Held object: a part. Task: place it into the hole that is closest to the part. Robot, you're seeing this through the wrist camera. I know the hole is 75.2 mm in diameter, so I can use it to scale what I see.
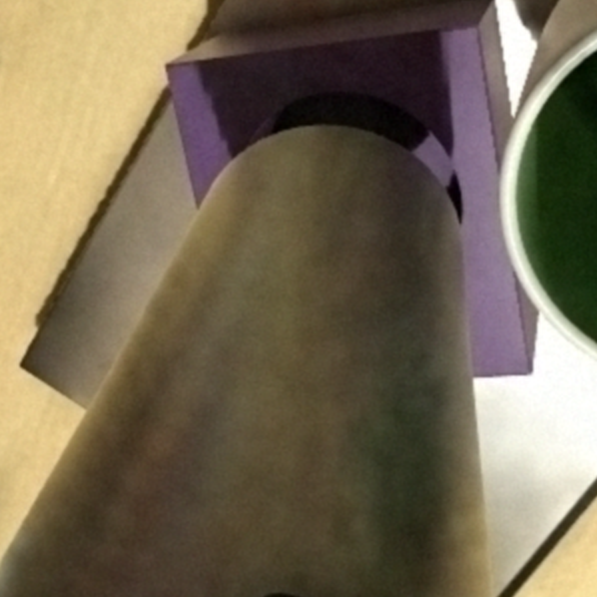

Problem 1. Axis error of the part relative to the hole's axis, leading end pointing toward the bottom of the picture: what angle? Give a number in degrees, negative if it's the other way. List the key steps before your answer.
Leading end at (330, 244)
50 mm back along its center line: (307, 351)
If it were straight, that would be at (273, 335)
The difference has a component of 15.7 px toward the bottom of the picture
At about 4.01 px/mm, that's 15.7 / 4.01 = 3.9 mm
Its rear end leans asin(3.9 / 50) = 4° that way, so its leading end points toward the top of the picture
Answer: -4
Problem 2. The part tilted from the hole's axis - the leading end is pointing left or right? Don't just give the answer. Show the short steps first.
Leading end at (330, 244)
50 mm back along its center line: (307, 351)
If it were straight, that would be at (273, 335)
The difference has a component of 33.0 px right
At about 4.3 px/mm, that's 33.0 / 4.3 = 7.7 mm
Its rear end leans asin(7.7 / 50) = 9° that way, so its leading end points left
Answer: Left
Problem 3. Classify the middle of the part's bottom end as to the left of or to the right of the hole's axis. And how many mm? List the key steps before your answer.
Leading end at (330, 244), hole at (347, 203)
Gap along the axis ≈ 46.5 mm
Pushed straight in, it lands at (368, 184)
Its miss has a component of 21.6 px right
Scale that way ≈ 3.03 px/mm
Offset = 21.6 / 3.03 = 7.1 mm
Answer: 7.1 mm right
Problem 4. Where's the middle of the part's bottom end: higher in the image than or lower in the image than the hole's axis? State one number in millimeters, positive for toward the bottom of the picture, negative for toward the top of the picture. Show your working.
Leading end at (330, 244), hole at (347, 203)
Gap along the axis ≈ 46.5 mm
Pushed straight in, it lands at (368, 184)
Its miss has a component of 20.5 px toward the top of the picture
Scale that way ≈ 2.92 px/mm
Offset = 20.5 / 2.92 = 7.0 mm
Answer: -7.0
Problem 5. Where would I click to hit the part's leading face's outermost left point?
(201, 245)
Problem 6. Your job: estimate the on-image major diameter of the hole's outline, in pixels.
232
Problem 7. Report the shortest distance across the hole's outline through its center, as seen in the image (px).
211
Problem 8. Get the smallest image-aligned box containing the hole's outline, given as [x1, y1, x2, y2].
[236, 91, 461, 310]
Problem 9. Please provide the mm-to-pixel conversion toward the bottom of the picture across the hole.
2.9
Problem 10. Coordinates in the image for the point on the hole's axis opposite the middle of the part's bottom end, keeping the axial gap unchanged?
(306, 265)
